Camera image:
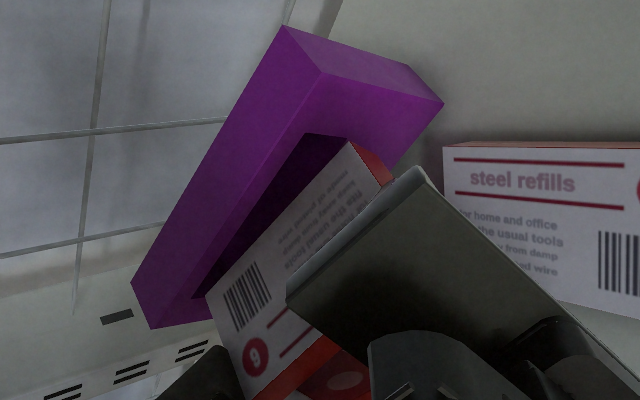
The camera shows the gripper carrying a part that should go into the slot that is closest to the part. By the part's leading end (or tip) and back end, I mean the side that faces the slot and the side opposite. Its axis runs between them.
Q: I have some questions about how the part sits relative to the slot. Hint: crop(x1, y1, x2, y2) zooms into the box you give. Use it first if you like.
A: crop(70, 30, 440, 400)
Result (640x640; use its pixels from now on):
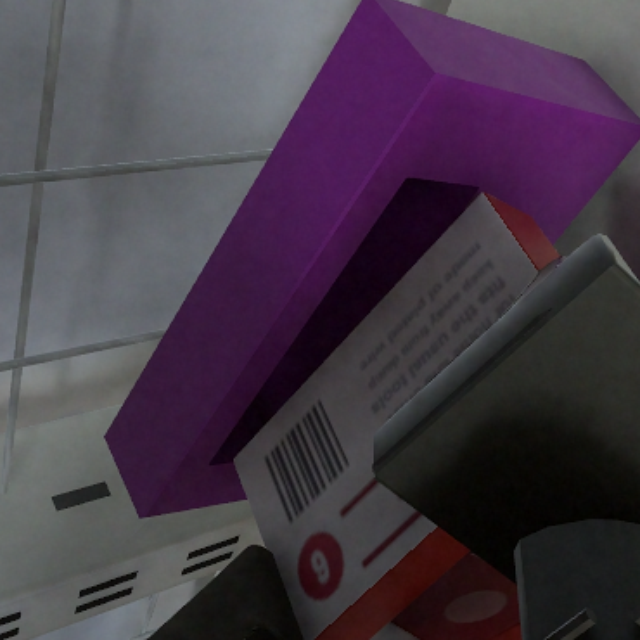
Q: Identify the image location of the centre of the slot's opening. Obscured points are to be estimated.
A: (334, 335)
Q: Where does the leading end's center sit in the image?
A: (375, 342)
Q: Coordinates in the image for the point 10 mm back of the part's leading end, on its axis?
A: (398, 387)
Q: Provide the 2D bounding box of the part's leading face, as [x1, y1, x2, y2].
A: [231, 189, 531, 467]
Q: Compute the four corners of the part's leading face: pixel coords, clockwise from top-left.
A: (482, 189), (531, 215), (287, 467), (231, 459)
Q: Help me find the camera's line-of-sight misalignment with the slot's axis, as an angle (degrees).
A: 60
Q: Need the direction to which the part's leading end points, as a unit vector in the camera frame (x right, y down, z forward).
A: [-0.41, -0.70, 0.58]
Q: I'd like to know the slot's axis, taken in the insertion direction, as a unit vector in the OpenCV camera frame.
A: [-0.50, -0.72, 0.48]
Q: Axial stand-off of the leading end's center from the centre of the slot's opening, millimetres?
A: 4.9 mm
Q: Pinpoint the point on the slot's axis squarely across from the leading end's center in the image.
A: (348, 357)
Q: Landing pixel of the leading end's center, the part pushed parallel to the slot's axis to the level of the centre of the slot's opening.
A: (361, 320)
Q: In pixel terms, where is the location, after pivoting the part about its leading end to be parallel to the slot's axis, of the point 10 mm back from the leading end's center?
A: (404, 388)
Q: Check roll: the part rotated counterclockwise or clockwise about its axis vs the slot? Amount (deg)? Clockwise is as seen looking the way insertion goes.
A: 10° clockwise
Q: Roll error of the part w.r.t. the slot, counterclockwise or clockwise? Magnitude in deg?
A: 10° clockwise
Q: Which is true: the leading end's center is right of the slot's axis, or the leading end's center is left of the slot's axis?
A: Right
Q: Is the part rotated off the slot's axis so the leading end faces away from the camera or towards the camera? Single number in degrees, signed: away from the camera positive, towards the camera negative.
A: 7
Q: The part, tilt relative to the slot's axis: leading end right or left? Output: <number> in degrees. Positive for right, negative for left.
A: 4
